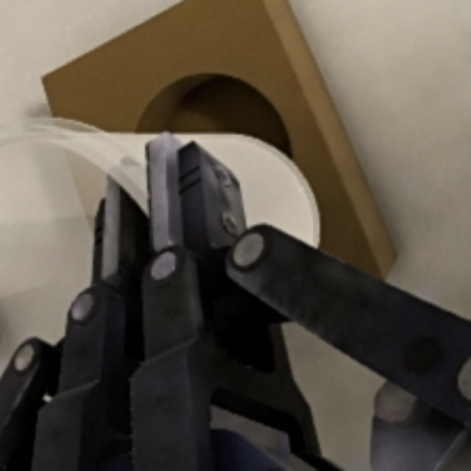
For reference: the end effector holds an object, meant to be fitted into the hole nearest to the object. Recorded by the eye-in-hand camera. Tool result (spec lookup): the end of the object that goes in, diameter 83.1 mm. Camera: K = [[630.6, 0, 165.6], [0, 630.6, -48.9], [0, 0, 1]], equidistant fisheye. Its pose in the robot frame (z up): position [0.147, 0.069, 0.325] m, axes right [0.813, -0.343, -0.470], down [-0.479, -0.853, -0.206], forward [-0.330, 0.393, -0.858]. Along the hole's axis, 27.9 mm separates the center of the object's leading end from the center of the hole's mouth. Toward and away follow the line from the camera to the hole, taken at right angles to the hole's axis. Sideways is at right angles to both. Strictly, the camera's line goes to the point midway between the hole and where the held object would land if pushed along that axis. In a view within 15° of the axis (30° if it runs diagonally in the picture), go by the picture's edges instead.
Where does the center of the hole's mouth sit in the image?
[207, 159]

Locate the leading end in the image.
[229, 224]

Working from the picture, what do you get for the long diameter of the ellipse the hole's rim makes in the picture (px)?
172 px

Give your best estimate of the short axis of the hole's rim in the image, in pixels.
159 px

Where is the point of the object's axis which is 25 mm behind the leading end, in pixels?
[205, 236]

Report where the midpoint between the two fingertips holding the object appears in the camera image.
[166, 171]

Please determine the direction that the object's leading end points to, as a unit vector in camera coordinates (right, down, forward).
[0.47, 0.20, 0.86]

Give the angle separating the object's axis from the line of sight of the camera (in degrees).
25°

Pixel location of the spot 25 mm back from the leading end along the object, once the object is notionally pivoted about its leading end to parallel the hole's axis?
[205, 236]

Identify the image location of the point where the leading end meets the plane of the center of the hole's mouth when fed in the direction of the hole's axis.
[252, 213]

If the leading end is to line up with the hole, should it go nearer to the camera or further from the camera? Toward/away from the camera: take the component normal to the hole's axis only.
Further

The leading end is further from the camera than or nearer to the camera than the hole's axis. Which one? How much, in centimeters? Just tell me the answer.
Nearer, 1.31 cm

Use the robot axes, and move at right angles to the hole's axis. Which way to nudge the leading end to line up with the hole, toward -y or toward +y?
+y

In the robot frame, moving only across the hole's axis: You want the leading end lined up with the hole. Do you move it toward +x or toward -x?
-x

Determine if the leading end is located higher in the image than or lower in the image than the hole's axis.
Lower

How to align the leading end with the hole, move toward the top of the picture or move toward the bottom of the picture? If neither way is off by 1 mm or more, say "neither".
Up

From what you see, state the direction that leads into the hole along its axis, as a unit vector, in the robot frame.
[0.00, 0.00, -1.00]

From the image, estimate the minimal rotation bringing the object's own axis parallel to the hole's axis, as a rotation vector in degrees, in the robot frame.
[-1, 0, 0]

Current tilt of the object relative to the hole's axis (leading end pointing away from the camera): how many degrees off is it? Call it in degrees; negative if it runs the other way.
0
